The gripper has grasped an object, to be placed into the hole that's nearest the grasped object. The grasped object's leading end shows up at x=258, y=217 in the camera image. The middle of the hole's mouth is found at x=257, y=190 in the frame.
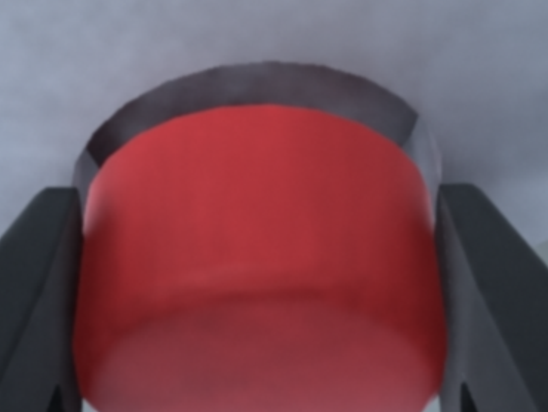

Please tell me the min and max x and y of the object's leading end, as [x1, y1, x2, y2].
[85, 104, 430, 312]
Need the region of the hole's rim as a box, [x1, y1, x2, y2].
[69, 60, 441, 300]
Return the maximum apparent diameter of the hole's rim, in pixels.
374 px
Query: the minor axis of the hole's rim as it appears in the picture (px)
237 px
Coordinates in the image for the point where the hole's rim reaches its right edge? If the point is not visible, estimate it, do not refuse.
x=442, y=173
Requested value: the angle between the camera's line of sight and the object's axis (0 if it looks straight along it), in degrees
55 degrees
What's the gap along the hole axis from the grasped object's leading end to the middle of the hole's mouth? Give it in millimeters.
3 mm
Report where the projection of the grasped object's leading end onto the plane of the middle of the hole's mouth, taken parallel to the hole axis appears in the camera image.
x=255, y=186
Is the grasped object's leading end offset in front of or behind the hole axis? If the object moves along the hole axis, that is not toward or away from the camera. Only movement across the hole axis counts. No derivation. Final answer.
In front
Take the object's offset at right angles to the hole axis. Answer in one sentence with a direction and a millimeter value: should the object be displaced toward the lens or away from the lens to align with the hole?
It should be displaced 1 mm away from the lens.
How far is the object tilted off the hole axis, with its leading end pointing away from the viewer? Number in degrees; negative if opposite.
-1
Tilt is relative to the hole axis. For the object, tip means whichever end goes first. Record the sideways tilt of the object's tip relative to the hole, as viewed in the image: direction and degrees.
Right, 4°
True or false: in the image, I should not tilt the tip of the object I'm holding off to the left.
False
